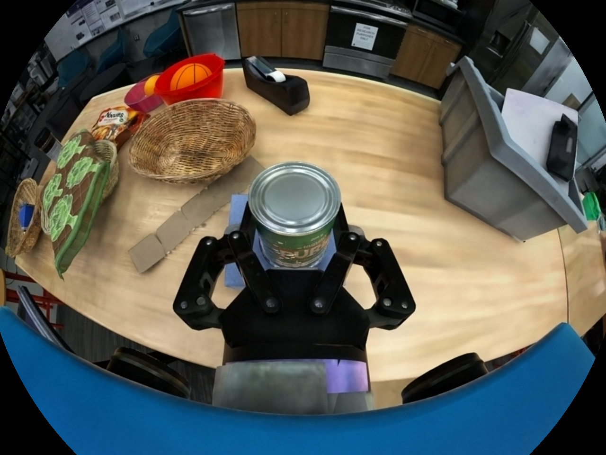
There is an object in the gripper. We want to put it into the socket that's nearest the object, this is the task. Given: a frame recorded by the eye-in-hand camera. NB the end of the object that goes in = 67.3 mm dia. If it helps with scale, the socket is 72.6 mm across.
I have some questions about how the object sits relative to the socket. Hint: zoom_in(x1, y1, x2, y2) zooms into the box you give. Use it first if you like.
zoom_in(240, 190, 400, 350)
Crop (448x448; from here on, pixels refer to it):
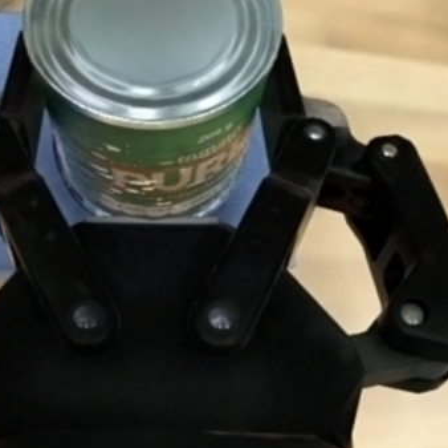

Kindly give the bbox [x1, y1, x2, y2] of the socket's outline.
[52, 47, 246, 232]

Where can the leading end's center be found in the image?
[151, 143]

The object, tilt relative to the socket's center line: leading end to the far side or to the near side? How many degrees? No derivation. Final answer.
near side, 10 degrees

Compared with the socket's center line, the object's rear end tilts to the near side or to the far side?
far side

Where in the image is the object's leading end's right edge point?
[244, 146]

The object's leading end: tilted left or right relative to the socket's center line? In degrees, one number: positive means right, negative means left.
1

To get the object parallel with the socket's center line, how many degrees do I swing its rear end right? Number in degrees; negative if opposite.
1

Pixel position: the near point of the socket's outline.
[145, 232]

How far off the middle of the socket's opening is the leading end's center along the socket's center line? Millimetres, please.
6.5 mm

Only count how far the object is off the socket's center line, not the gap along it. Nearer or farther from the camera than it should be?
nearer

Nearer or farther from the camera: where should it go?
farther

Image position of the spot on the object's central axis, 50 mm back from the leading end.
[152, 64]

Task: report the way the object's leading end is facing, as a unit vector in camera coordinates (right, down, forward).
[-0.04, 0.51, 0.86]

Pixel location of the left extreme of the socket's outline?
[52, 130]

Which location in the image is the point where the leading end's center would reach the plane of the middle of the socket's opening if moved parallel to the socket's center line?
[151, 148]

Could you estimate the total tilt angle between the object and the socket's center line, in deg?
10 degrees
